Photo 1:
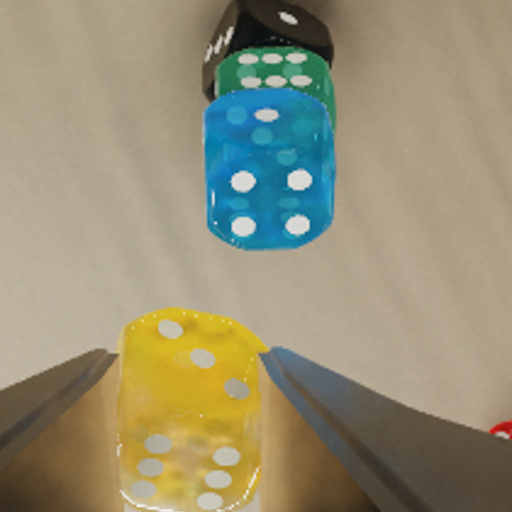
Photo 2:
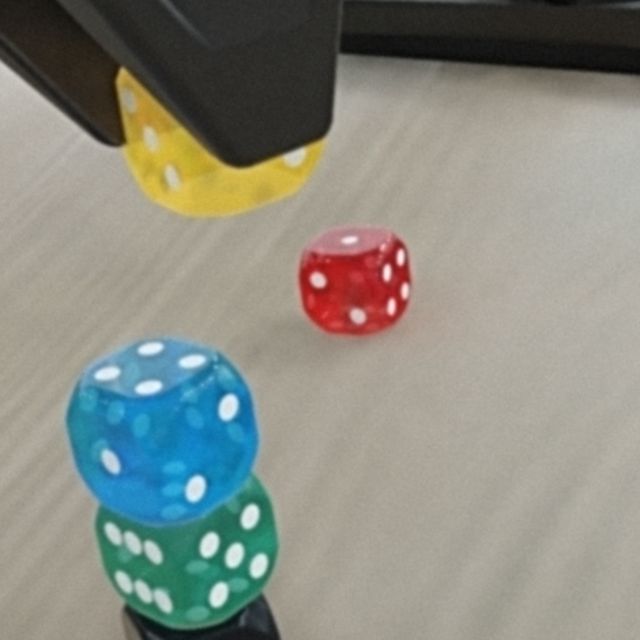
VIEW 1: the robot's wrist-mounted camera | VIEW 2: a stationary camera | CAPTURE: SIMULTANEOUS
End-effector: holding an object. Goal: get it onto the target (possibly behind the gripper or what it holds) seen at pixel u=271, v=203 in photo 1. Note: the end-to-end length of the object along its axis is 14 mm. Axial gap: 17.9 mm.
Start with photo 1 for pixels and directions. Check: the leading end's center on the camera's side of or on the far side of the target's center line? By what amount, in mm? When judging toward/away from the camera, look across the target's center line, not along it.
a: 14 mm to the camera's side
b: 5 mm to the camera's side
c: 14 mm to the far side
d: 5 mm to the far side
d
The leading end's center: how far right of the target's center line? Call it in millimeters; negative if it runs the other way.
-10
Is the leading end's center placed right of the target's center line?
No
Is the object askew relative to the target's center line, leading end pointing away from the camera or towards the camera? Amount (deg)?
Towards, 0.5°
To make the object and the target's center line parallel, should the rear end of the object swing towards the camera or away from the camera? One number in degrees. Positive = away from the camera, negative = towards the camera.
-0.5
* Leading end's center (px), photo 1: (184,358)
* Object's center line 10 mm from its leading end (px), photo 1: (184,437)
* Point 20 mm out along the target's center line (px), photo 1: (288,328)
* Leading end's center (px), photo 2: (229,189)
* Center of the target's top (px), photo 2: (149,367)
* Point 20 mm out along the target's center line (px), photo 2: (111,176)
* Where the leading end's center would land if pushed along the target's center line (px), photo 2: (259,364)
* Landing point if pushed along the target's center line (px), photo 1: (183,246)
